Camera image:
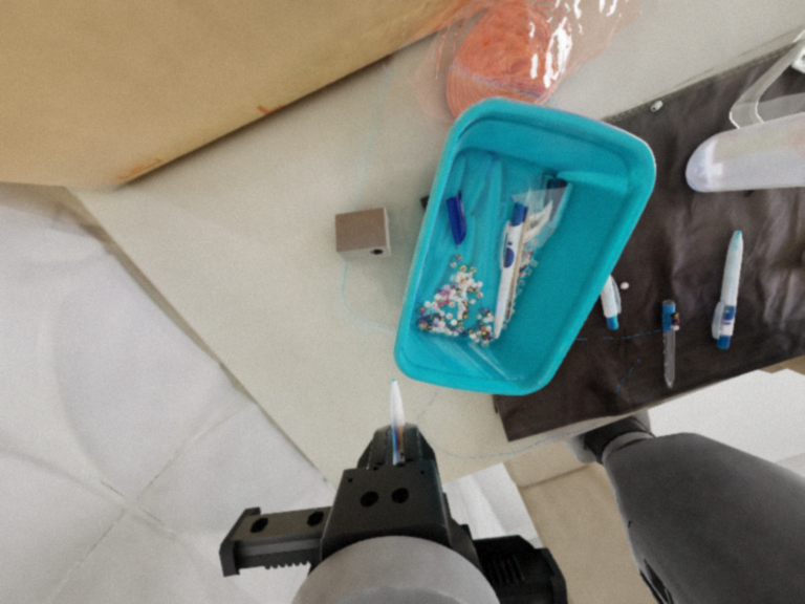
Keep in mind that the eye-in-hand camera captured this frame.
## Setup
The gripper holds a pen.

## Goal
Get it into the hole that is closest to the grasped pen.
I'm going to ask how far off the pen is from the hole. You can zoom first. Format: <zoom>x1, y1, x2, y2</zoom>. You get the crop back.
<zoom>270, 190, 520, 440</zoom>
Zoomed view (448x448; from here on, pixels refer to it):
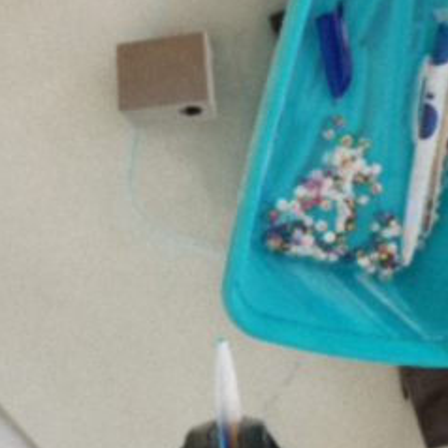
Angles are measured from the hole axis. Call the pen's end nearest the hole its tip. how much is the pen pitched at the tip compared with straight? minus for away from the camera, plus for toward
-12°
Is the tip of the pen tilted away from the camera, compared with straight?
Yes
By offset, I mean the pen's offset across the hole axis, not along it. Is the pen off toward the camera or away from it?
away
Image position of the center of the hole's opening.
(191, 111)
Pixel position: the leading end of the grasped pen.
(221, 339)
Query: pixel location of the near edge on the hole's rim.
(190, 106)
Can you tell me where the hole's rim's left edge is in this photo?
(179, 111)
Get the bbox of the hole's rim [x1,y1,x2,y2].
[179, 106, 202, 115]
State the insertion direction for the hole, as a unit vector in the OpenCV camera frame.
[-0.09, -0.98, 0.20]
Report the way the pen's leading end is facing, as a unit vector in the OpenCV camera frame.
[-0.10, -0.91, 0.40]
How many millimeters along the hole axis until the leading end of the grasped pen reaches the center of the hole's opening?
100 mm
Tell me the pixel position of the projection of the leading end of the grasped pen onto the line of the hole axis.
(207, 342)
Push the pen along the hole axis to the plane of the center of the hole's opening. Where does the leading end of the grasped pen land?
(204, 115)
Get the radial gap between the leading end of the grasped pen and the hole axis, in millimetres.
8 mm
